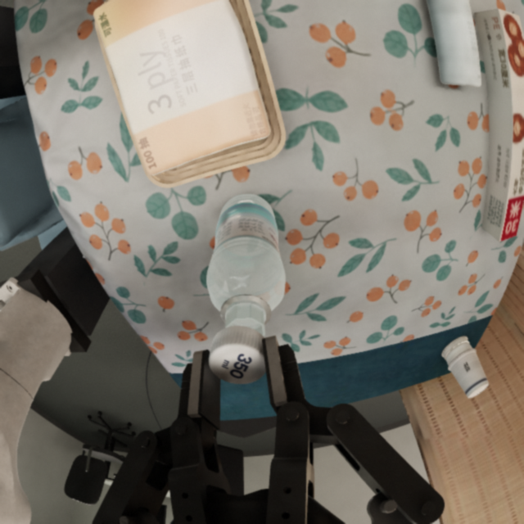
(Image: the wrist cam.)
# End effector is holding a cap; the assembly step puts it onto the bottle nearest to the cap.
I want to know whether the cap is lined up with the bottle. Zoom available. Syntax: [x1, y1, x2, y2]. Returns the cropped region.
[180, 280, 310, 410]
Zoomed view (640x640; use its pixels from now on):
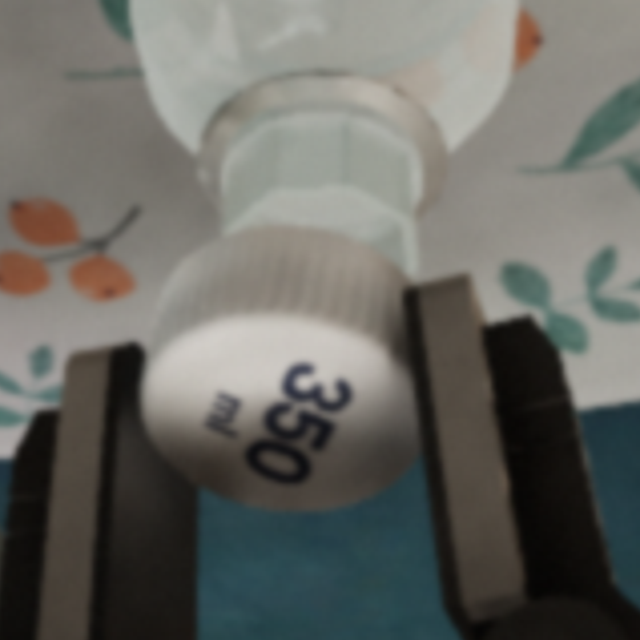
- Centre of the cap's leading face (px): (293, 329)
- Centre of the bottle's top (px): (321, 252)
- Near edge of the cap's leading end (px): (296, 223)
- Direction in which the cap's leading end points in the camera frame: [0.01, -0.41, 0.91]
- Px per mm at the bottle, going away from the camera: 5.4
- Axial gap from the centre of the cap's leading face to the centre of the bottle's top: 17 mm
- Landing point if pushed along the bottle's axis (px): (296, 215)
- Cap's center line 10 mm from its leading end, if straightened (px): (292, 405)
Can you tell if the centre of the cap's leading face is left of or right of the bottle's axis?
Left
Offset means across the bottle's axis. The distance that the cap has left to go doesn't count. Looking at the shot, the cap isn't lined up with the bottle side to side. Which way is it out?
Left
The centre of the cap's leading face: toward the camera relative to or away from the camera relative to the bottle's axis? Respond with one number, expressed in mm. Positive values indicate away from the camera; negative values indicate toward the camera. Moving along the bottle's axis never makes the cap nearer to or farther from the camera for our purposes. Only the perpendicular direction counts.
-6
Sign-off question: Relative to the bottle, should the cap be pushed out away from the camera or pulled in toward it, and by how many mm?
Out away from the camera, 6 mm
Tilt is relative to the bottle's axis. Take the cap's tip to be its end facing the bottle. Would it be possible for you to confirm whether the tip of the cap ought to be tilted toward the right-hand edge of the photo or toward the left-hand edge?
It ought to be tilted toward the left-hand edge.
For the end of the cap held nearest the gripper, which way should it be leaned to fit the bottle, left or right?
right
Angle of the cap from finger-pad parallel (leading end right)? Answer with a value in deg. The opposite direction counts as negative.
3
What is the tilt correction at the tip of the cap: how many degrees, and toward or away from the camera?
10° toward the camera
